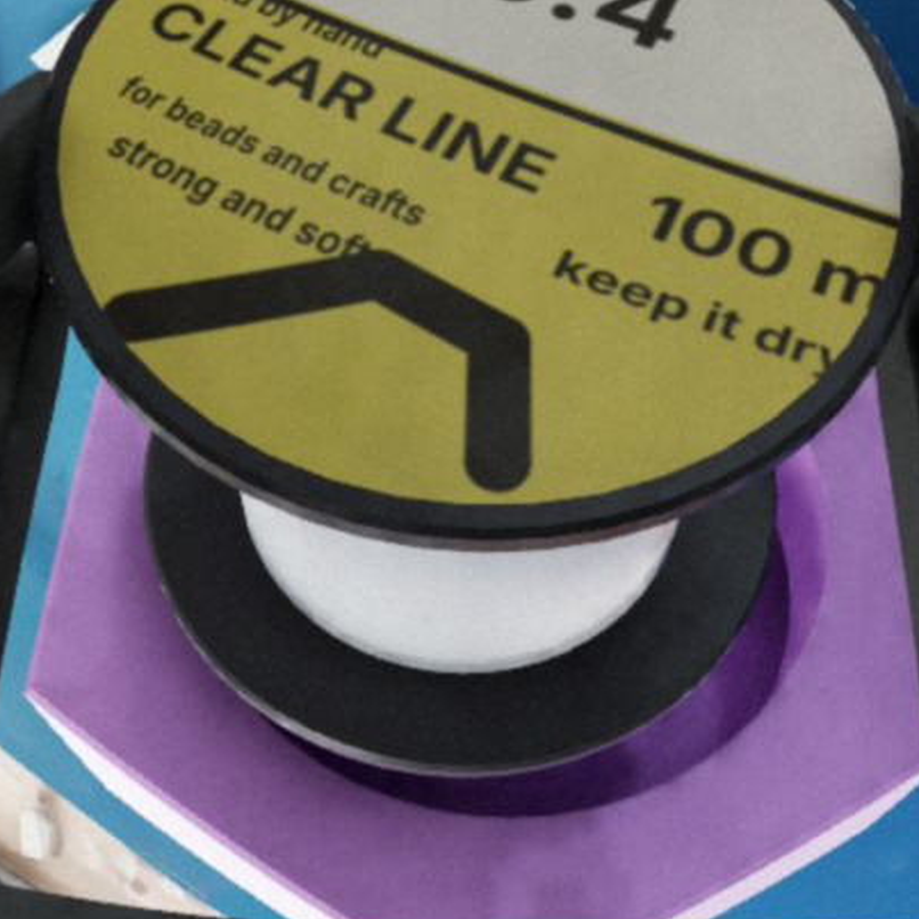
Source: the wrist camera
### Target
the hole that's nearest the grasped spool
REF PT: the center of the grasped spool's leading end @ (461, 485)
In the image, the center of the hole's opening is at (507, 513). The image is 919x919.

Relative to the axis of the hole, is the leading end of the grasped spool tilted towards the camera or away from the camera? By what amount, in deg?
Towards, 1°

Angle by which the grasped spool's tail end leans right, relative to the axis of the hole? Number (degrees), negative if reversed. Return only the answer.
1

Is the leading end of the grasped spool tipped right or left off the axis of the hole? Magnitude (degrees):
Left, 1°

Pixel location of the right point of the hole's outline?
(827, 514)

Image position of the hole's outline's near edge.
(495, 817)

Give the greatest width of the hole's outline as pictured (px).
645 px

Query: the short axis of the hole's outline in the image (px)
557 px

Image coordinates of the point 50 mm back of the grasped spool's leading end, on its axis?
(476, 224)

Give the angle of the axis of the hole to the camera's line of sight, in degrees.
24°

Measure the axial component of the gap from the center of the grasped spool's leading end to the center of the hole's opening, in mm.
7.5 mm

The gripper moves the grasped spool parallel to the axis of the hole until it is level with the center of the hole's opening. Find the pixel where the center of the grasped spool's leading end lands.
(460, 511)

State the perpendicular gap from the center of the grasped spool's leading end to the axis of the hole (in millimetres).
5.3 mm
